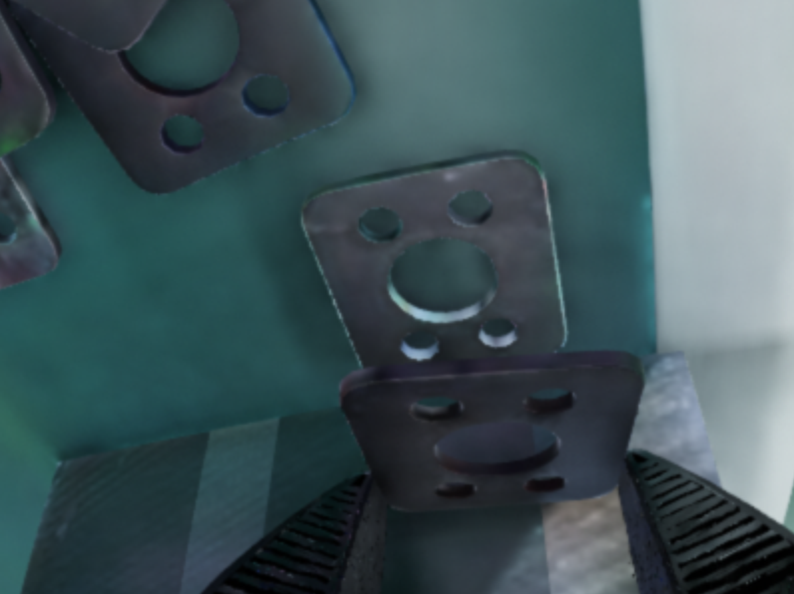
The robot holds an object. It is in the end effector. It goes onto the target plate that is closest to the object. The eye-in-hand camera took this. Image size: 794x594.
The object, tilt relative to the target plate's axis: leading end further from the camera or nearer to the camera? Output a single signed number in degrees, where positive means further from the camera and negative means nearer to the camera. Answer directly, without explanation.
-13
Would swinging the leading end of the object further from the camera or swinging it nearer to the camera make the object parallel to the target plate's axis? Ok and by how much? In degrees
further, 13°
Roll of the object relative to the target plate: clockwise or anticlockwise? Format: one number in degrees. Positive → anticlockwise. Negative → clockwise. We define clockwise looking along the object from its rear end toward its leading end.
-7
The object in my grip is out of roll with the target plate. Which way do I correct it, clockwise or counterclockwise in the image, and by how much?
Counterclockwise, by 7°.
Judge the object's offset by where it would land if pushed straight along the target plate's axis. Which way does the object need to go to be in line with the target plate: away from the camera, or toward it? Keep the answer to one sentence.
It needs to go toward the camera.
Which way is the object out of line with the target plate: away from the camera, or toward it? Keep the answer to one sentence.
It is out of line away from the camera.
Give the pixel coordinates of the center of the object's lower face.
(496, 437)
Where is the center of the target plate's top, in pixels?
(443, 282)
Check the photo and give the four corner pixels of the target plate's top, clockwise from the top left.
(289, 199), (542, 150), (571, 355), (367, 387)
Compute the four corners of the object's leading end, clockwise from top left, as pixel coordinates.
(330, 370), (649, 347), (613, 486), (389, 502)
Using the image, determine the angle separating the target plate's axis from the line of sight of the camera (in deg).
40°
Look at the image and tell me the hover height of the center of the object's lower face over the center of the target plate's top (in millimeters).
41.2 mm
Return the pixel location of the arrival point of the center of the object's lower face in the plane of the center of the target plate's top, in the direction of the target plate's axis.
(486, 297)
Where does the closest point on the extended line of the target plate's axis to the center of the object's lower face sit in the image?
(444, 423)
